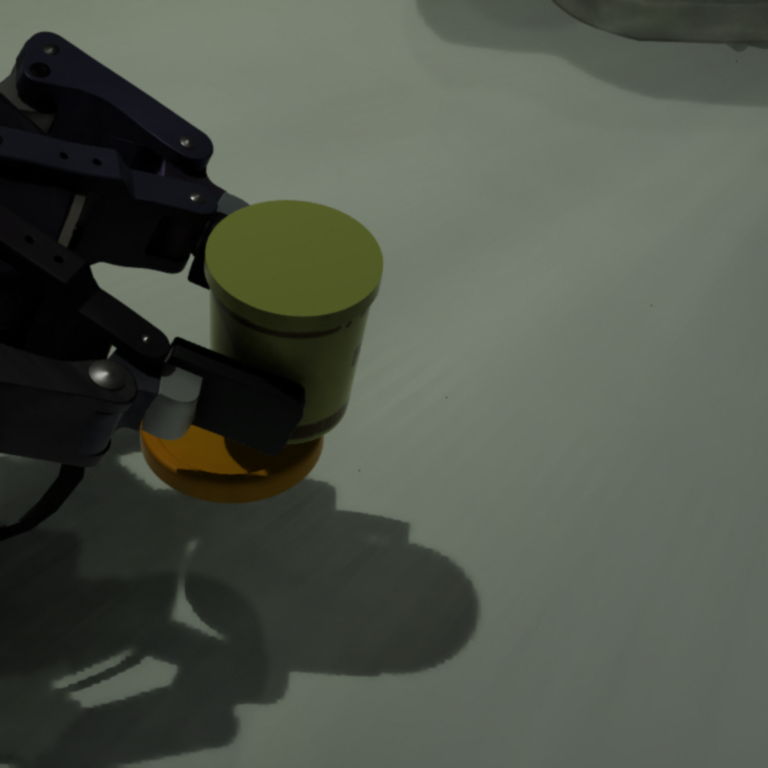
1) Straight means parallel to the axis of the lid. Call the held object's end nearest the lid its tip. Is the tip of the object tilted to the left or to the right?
The tip is tilted to the left.
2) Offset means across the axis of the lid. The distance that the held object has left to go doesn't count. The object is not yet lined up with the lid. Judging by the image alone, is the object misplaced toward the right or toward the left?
Toward the right
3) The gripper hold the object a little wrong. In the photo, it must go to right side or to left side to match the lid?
Left side
